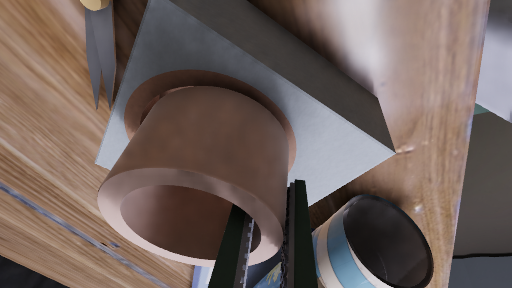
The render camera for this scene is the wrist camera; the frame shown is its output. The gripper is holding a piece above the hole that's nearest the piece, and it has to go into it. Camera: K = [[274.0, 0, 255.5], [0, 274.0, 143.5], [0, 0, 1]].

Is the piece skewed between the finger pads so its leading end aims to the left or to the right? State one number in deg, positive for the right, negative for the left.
1
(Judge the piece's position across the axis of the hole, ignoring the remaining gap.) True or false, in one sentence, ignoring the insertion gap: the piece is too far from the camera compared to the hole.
False, it is not too far from the camera.
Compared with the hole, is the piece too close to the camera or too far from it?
Too close
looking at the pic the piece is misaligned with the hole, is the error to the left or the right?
to the right
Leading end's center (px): (217, 146)
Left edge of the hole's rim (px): (140, 124)
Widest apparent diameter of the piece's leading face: 146 px
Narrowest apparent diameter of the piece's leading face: 100 px
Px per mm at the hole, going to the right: 1.7
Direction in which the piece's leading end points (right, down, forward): [0.13, -0.69, 0.71]
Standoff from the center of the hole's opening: 4.2 mm
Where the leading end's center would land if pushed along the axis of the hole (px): (219, 141)
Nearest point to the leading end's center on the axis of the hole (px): (208, 152)
